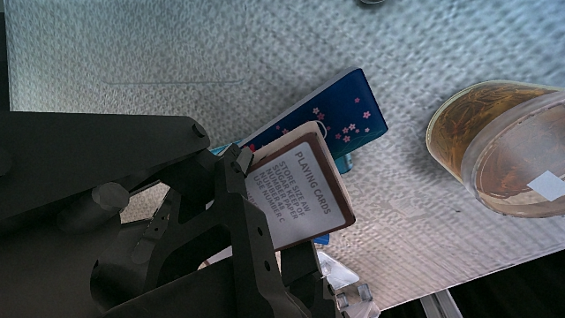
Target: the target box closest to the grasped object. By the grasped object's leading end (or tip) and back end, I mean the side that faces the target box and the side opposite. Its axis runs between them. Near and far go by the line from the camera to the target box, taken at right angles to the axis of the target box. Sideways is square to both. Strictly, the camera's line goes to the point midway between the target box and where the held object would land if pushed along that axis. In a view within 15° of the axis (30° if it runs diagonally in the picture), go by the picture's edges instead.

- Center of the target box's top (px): (278, 158)
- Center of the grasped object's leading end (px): (260, 196)
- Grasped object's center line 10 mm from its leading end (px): (256, 205)
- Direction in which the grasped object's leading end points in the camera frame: [0.16, -0.41, 0.90]
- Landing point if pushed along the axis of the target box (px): (271, 169)
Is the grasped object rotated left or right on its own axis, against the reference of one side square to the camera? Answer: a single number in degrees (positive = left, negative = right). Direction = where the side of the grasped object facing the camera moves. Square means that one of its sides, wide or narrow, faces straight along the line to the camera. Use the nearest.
-35.0
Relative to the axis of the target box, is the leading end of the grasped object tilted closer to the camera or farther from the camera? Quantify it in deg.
Farther, 3.7°
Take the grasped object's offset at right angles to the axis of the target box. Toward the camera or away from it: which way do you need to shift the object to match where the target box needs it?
Toward
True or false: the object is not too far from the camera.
False
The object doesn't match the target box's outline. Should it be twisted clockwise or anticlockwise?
anticlockwise
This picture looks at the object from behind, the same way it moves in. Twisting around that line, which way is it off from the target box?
Clockwise.
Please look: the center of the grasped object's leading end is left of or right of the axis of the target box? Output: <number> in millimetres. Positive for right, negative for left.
-1.7
